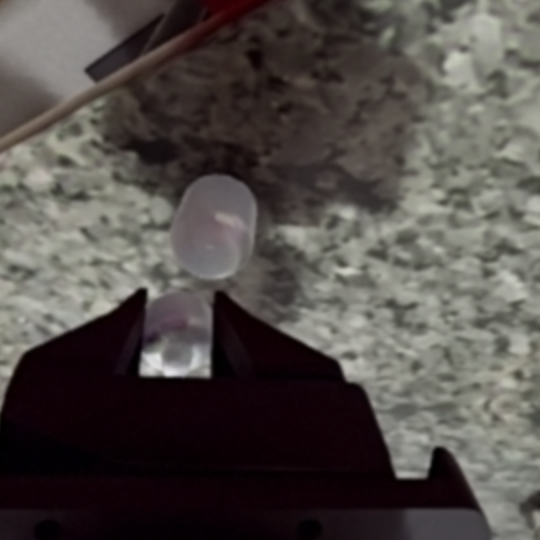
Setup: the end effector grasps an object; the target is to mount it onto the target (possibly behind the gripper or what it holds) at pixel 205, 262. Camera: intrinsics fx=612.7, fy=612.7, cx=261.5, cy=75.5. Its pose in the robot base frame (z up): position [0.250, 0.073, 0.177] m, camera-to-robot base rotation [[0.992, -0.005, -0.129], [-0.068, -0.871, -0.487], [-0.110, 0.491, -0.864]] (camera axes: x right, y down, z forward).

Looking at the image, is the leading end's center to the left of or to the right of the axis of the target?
left
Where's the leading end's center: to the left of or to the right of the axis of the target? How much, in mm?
left, 4.2 mm
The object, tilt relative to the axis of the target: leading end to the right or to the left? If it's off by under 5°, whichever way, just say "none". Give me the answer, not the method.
left
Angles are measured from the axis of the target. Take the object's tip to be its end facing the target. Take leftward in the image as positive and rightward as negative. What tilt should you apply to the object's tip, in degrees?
-9.8°
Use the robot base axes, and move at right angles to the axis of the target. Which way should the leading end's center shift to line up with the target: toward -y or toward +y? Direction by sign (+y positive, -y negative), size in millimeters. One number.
10.7
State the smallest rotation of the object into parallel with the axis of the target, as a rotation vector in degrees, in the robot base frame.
[4, -12, 0]
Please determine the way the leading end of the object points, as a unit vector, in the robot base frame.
[-0.20, -0.07, -0.98]
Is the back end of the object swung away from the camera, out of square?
No
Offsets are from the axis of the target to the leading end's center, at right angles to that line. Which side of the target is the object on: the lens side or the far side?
the far side
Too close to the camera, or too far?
Too far.
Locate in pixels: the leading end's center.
(178, 316)
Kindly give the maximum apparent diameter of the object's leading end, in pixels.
70 px
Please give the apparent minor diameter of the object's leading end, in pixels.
51 px
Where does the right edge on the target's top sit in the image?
(230, 268)
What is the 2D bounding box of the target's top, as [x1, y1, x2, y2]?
[181, 243, 230, 280]
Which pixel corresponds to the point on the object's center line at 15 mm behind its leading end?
(176, 354)
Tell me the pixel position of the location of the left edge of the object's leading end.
(143, 312)
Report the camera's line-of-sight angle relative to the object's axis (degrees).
45.9°
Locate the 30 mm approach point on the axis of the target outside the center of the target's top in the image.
(186, 338)
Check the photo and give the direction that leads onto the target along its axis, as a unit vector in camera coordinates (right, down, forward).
[0.11, -0.49, 0.86]
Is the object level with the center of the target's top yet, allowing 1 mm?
no
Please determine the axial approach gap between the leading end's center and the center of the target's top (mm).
13.8 mm
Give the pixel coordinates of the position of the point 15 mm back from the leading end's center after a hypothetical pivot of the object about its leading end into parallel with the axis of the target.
(167, 356)
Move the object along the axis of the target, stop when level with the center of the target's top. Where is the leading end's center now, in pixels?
(187, 283)
